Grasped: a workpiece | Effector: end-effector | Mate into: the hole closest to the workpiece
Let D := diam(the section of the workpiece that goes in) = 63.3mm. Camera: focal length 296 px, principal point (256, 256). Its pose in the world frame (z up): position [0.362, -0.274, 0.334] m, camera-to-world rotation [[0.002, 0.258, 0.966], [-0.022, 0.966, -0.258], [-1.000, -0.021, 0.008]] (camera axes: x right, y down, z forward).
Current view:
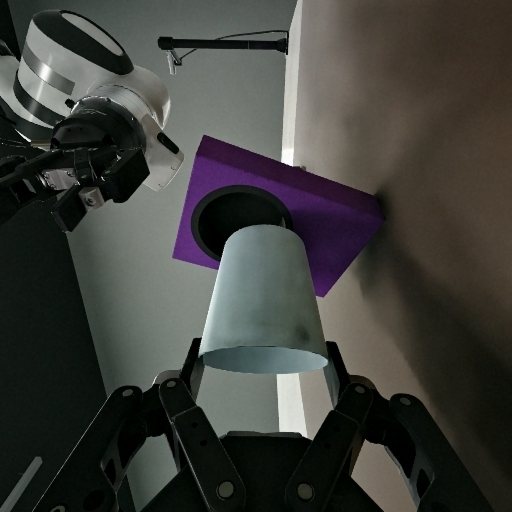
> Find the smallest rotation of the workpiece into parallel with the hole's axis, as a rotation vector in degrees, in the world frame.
[0, 0, 17]
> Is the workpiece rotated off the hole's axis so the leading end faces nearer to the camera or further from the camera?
Nearer
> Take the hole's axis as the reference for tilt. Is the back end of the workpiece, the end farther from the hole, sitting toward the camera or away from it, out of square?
Away from it
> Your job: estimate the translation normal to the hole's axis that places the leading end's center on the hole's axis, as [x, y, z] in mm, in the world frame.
[-5.5, -3.6, 17.1]
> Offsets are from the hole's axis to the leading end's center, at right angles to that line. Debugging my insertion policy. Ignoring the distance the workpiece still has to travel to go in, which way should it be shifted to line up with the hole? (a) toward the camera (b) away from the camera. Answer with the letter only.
a
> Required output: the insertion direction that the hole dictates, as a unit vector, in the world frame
[0.54, -0.84, 0.00]
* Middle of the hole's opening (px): (241, 230)
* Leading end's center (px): (264, 245)
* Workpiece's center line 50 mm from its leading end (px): (263, 309)
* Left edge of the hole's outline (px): (198, 228)
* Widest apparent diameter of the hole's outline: 87 px
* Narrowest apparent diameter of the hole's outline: 70 px
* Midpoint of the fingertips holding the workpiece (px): (263, 343)
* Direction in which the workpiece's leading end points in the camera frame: [0.03, -0.85, 0.52]
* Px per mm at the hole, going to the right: 1.4
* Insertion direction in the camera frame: [0.02, -0.67, 0.74]
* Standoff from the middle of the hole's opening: 8.1 mm
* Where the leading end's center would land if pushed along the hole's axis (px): (264, 238)
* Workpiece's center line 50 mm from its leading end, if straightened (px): (265, 298)
